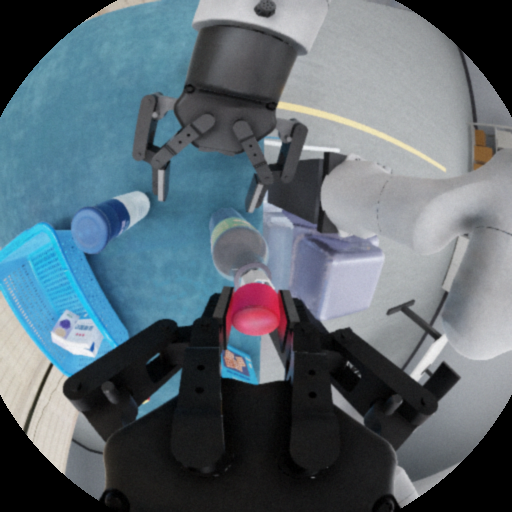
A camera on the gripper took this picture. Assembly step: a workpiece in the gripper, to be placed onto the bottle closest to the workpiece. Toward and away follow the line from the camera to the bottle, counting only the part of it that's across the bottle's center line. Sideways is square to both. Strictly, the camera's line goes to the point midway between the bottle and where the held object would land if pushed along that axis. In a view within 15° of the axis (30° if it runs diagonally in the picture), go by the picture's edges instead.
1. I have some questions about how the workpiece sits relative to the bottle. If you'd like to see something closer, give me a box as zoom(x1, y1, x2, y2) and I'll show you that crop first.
zoom(180, 250, 280, 350)
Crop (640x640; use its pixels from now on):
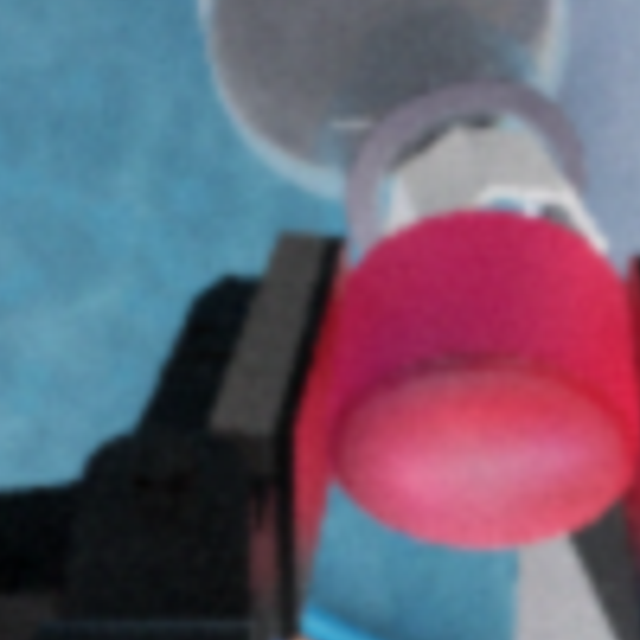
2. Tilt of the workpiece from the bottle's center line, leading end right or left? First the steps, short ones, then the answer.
Leading end at [484, 321]
10 mm back along its center line: [483, 392]
If it were straight, that would be at [510, 378]
The difference has a component of 30.2 px left
At about 10.3 px/mm, that's 30.2 / 10.3 = 2.9 mm
Its rear end leans asin(2.9 / 10) = 17° that way, so its leading end points right
Answer: right
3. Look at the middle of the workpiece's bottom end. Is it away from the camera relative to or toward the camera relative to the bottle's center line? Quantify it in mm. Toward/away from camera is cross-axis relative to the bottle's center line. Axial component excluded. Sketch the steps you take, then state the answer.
Leading end at [484, 321], bottle at [508, 273]
Gap along the axis ≈ 17.7 mm
Pushed straight on, it lands at [446, 233]
Its miss has a component of 62.0 px toward the camera
Scale that way ≈ 7.0 px/mm
Offset = 62.0 / 7.0 = 8.9 mm
Answer: 8.9 mm toward
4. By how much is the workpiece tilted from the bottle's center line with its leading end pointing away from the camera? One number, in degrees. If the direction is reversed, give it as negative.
-3
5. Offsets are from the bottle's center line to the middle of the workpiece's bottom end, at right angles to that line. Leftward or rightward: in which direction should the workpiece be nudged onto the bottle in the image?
Rightward
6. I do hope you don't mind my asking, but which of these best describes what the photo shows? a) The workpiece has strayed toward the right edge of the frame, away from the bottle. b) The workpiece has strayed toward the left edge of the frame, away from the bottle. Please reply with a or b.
b
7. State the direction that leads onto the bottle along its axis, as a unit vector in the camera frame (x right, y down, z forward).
[-0.25, -0.38, 0.89]
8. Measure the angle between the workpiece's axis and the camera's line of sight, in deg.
44
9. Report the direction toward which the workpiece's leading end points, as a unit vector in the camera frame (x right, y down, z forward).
[0.01, -0.53, 0.85]
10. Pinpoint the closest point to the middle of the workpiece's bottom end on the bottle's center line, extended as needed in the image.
[551, 361]
